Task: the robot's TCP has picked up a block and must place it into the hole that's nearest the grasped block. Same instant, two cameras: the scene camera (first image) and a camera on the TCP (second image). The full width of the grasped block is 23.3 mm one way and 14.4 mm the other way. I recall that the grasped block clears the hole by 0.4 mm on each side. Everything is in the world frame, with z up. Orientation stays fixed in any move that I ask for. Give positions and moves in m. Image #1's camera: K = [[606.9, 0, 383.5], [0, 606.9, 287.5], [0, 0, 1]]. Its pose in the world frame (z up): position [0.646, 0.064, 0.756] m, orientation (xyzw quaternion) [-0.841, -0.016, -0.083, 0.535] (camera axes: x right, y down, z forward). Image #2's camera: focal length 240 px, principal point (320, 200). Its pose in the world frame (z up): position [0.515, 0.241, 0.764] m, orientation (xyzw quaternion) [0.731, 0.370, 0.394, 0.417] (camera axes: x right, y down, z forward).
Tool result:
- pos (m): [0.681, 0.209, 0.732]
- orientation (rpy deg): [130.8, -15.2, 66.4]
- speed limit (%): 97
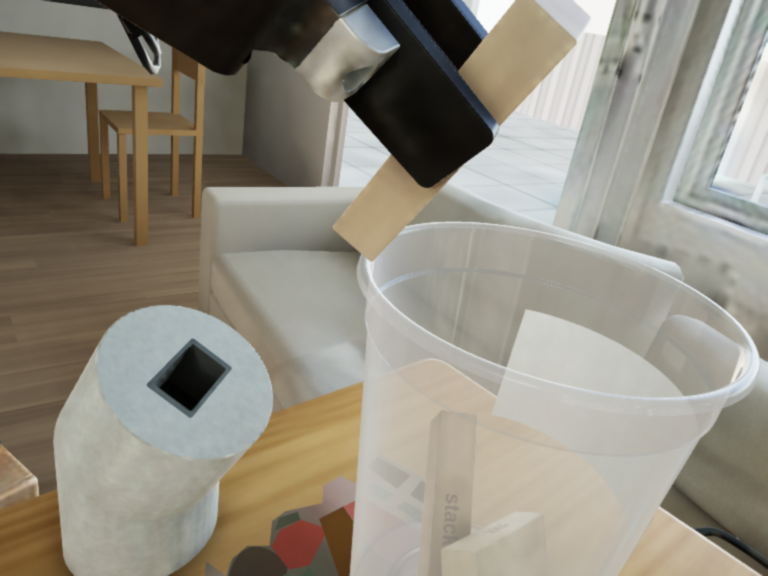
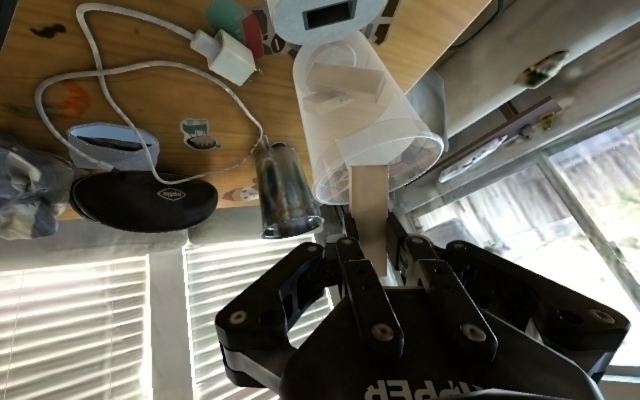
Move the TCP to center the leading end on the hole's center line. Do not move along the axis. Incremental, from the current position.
[-0.015, -0.005, 0.006]
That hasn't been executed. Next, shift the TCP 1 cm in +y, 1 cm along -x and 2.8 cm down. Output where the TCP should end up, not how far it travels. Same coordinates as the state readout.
[0.671, 0.219, 0.704]
